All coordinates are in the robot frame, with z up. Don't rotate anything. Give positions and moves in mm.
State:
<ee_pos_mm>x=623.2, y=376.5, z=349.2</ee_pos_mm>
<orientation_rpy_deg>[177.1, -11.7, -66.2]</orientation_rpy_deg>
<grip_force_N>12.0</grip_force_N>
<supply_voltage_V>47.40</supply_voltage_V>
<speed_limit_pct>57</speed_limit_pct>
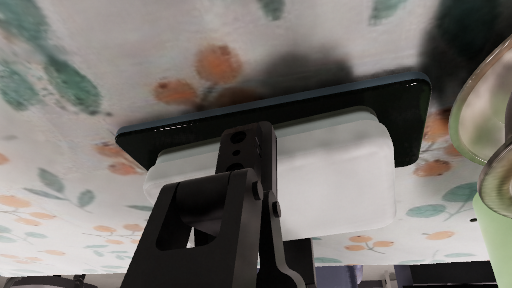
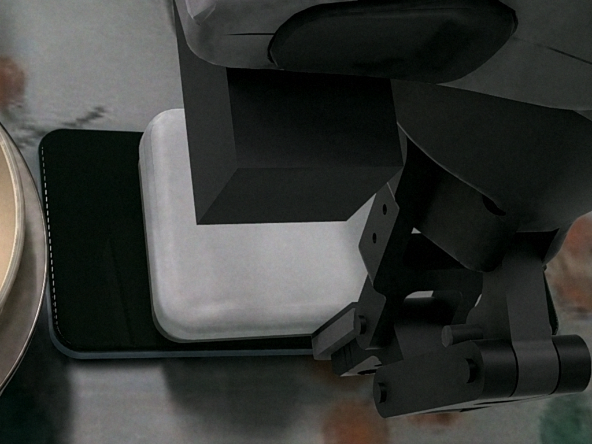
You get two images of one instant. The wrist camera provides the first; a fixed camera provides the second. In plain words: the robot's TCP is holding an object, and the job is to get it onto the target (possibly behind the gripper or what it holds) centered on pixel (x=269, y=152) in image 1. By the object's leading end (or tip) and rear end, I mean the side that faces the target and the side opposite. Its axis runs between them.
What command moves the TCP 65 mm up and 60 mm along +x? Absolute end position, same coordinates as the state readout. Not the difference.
x=683.2, y=376.5, z=414.2

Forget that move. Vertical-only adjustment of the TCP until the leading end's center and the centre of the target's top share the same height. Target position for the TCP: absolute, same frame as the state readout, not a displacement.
x=623.2, y=376.5, z=331.1
